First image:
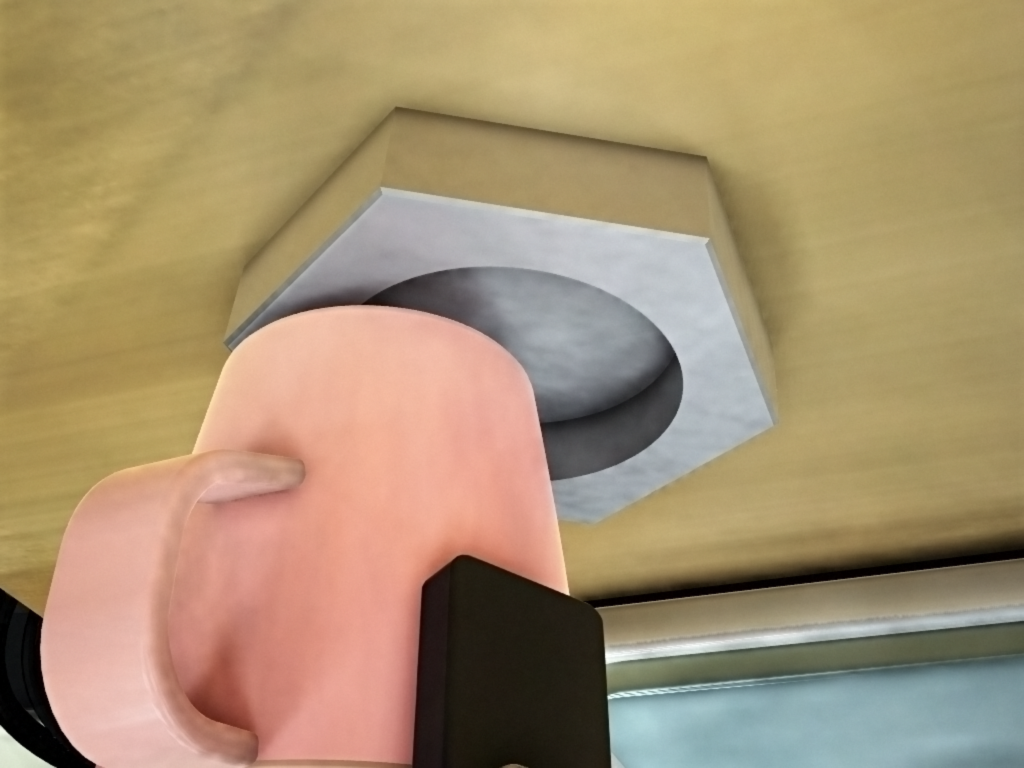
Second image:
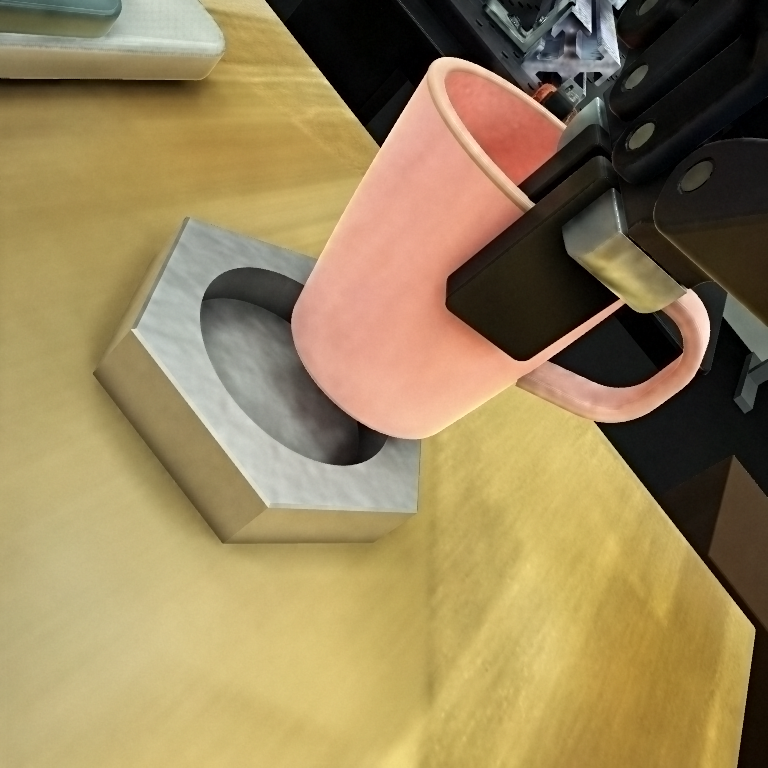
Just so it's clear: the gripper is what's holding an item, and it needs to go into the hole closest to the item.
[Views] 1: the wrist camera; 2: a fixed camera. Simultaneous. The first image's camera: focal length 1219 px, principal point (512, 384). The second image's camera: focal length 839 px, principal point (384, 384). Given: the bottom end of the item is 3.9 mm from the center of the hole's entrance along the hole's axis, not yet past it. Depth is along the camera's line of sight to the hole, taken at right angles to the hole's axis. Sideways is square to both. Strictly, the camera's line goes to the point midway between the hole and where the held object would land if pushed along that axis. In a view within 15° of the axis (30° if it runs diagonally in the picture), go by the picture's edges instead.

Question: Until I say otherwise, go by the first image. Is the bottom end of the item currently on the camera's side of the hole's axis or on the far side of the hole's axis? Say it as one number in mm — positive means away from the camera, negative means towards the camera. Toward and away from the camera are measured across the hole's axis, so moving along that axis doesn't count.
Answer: 0
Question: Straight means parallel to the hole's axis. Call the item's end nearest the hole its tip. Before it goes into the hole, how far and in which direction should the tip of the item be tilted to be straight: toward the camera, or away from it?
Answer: 4.5° away from the camera
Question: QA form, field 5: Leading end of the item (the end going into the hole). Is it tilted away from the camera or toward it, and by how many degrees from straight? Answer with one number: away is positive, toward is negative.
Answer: -4.5°
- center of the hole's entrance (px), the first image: (505, 386)
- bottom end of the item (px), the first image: (379, 389)
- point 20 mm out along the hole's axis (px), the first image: (495, 495)
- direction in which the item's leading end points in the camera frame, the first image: [0.01, -0.85, 0.53]
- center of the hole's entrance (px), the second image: (302, 362)
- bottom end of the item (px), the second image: (370, 364)
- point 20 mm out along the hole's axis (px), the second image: (357, 311)
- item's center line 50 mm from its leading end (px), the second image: (502, 219)
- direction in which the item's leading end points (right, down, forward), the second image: [-0.58, 0.61, 0.54]
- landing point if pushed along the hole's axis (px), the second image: (360, 372)
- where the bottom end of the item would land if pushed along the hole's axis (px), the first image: (382, 369)
